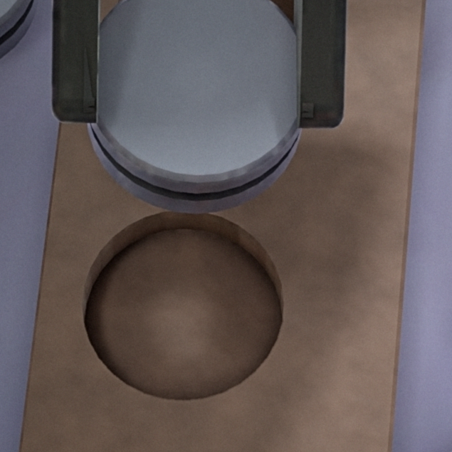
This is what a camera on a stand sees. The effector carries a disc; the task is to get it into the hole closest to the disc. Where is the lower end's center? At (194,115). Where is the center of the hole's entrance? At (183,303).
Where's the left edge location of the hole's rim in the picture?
(82,305)
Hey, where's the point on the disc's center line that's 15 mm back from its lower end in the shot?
(197,77)
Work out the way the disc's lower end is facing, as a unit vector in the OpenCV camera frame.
[-0.10, 0.35, 0.93]
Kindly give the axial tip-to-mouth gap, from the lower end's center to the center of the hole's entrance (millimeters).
60 mm
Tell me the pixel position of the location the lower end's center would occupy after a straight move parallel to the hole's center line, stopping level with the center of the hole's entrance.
(196,247)
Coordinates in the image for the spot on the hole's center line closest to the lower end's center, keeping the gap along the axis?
(180,177)
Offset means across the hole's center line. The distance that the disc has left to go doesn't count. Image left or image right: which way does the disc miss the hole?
Image right
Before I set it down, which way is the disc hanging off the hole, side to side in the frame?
Right
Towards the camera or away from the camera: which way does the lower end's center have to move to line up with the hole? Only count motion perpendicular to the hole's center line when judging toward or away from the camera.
Towards
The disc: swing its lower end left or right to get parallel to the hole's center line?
Right
